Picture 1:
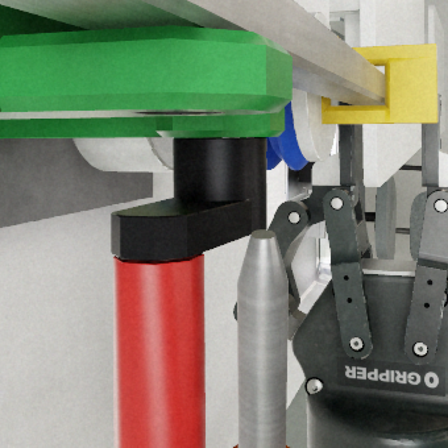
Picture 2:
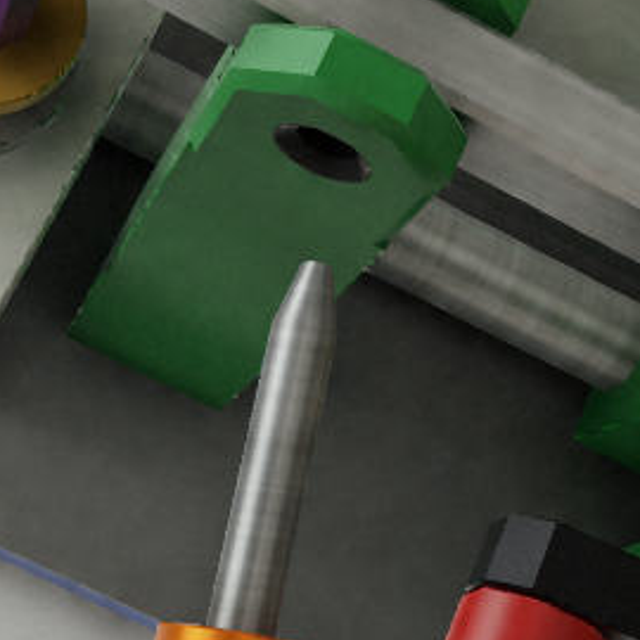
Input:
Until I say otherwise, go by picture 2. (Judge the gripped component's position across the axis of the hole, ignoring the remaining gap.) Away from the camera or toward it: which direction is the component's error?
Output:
Toward the camera.
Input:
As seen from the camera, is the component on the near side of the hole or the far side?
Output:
near
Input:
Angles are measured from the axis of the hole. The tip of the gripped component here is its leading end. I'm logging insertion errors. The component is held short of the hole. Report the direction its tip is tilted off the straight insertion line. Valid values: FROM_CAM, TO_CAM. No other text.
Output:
TO_CAM
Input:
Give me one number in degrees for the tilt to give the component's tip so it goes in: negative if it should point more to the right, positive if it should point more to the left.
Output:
-13°
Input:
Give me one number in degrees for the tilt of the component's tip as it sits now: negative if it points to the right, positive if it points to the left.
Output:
+13°
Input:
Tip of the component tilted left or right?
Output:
Left
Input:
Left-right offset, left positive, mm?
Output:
-4.3 mm
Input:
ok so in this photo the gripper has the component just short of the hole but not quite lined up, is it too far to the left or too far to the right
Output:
too far to the right
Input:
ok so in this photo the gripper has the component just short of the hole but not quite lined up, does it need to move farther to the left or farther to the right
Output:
farther to the left
